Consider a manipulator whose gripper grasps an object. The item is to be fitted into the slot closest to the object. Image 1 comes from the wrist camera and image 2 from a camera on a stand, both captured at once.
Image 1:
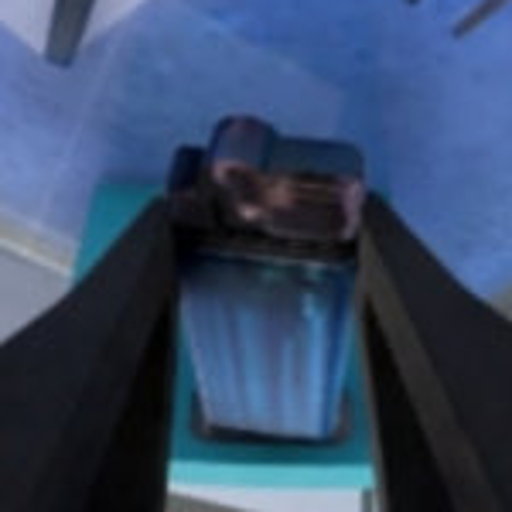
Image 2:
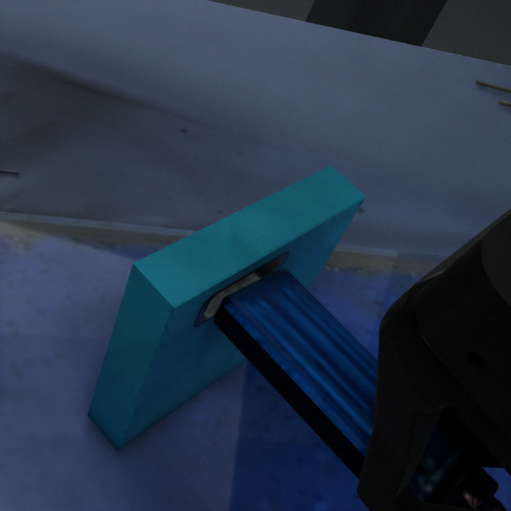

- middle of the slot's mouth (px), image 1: x=271, y=415
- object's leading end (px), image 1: x=270, y=413
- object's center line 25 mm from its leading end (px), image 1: x=269, y=362
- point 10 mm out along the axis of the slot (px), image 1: x=270, y=396
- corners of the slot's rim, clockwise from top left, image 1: x=206, y=388, x=338, y=391, x=339, y=440, x=202, y=436
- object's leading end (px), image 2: x=247, y=290
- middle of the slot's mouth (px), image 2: x=243, y=288
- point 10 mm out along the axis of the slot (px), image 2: x=267, y=313
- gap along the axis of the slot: 1.3 mm
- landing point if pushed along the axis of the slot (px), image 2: x=244, y=287
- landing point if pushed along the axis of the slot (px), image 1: x=270, y=416
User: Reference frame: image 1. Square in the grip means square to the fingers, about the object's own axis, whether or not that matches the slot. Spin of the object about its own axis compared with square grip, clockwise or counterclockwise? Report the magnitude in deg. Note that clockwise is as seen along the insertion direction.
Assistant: 10° clockwise
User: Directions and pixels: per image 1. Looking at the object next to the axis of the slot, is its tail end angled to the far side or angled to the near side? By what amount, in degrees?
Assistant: 0°
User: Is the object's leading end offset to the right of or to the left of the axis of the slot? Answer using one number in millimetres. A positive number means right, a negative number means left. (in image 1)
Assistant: -0.3
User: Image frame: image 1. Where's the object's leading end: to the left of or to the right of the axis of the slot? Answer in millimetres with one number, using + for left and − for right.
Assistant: 0.3
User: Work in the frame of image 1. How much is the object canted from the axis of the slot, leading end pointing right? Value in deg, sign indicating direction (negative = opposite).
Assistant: 0
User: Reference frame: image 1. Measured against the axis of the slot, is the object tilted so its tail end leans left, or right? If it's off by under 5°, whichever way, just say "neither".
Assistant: neither
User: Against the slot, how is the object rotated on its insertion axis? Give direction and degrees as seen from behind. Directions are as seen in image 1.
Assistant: Clockwise 7°
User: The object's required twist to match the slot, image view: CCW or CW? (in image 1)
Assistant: CCW
